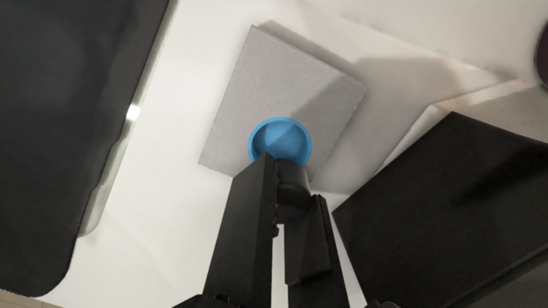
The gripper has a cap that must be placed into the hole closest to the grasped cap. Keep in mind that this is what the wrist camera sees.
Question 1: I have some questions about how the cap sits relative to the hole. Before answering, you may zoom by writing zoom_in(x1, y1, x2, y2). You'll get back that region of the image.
zoom_in(170, 80, 350, 260)
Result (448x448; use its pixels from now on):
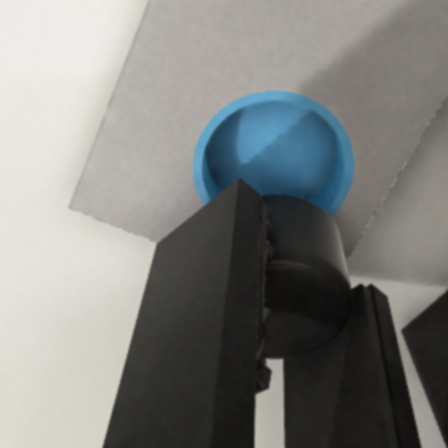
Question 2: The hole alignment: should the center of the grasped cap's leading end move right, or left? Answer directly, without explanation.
right
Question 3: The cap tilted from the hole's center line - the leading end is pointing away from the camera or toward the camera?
toward
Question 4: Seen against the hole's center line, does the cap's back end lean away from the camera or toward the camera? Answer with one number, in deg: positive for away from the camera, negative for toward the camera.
12
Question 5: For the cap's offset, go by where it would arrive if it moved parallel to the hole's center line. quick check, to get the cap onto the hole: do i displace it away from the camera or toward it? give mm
toward the camera, 18 mm
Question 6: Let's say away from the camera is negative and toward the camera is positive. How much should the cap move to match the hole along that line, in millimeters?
+18 mm
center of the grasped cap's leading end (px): (274, 246)
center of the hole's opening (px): (273, 170)
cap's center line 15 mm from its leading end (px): (277, 288)
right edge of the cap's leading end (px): (340, 240)
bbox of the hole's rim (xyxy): [202, 100, 344, 233]
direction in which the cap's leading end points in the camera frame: [-0.03, -0.57, 0.82]
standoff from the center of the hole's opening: 7 mm
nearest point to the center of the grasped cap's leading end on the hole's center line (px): (275, 180)
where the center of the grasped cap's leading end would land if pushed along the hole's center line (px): (272, 233)
